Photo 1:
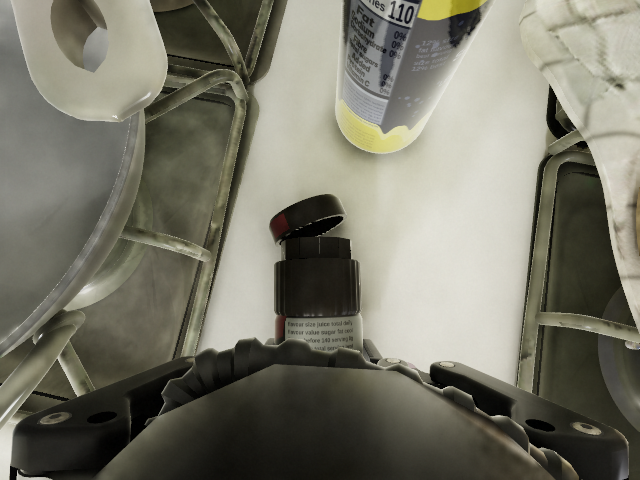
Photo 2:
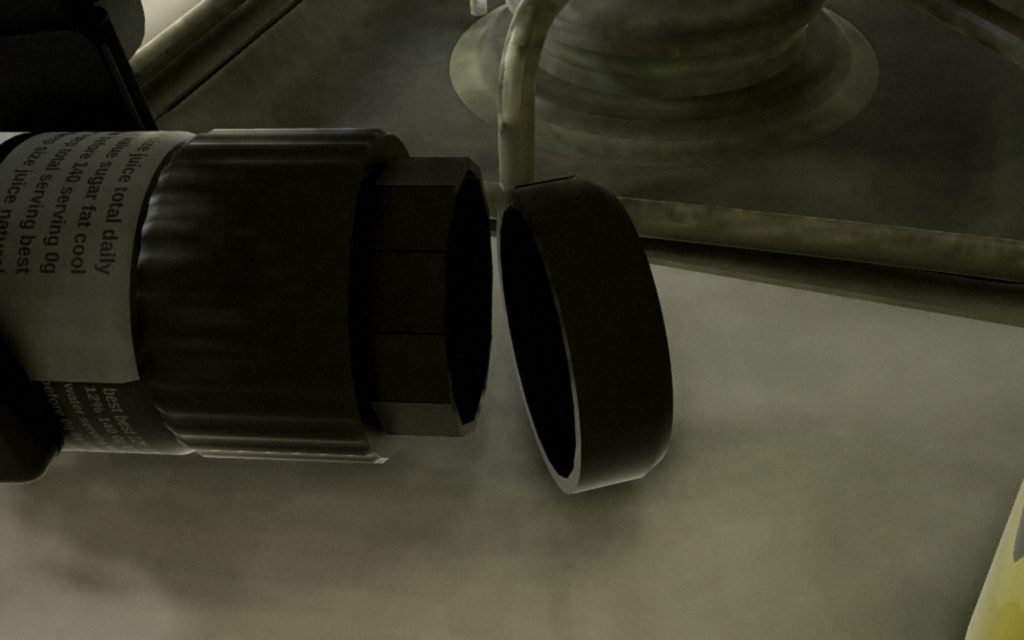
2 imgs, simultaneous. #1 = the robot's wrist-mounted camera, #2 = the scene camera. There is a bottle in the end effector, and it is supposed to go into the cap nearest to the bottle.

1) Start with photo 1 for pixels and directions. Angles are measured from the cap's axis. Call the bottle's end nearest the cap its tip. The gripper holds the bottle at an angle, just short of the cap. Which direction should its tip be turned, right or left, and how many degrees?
Left, 21.5 degrees

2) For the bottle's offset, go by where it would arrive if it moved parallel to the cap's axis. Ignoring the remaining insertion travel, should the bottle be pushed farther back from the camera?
Yes.
